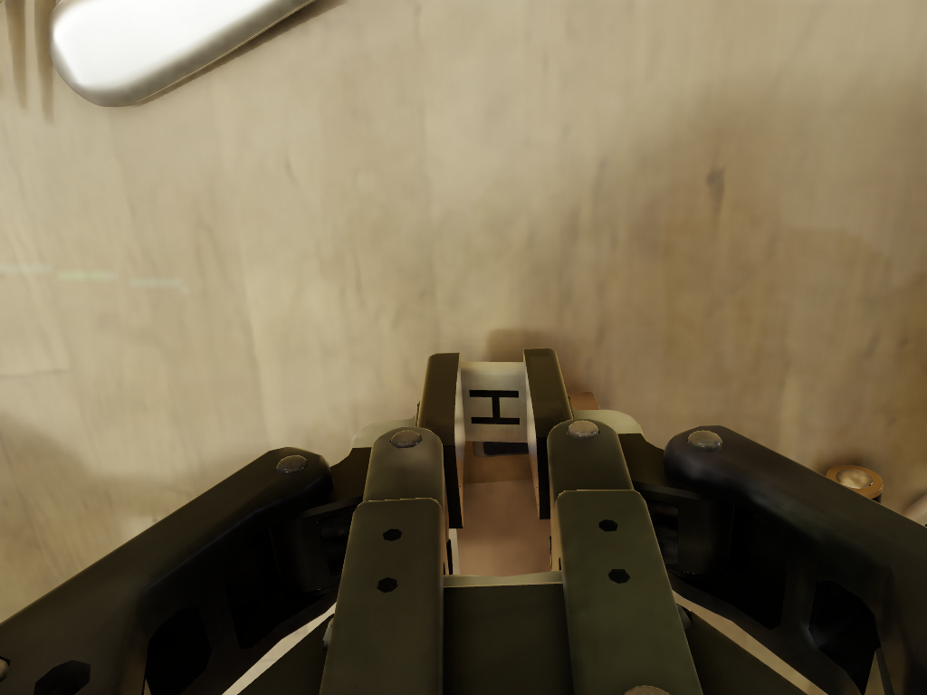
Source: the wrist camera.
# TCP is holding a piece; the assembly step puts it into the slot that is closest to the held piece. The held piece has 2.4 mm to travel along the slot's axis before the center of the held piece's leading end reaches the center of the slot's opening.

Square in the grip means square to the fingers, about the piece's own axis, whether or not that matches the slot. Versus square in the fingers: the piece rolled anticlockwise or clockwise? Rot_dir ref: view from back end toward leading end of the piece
Clockwise
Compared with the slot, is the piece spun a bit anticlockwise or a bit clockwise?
clockwise
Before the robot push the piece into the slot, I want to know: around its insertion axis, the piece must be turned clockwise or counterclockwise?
Counterclockwise
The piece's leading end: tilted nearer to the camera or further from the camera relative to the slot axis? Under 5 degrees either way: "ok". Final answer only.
ok
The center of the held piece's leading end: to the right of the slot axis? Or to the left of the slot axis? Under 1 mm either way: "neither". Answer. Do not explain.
Left
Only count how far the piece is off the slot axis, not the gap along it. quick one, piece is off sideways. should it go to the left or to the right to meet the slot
to the right
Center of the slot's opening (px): [526, 445]
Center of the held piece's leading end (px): [496, 438]
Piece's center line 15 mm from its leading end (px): [494, 382]
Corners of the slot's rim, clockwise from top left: [482, 442], [567, 435], [572, 449], [484, 455]
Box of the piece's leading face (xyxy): [455, 432, 537, 445]
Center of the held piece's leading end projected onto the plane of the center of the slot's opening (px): [497, 447]
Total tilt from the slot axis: 1 degree
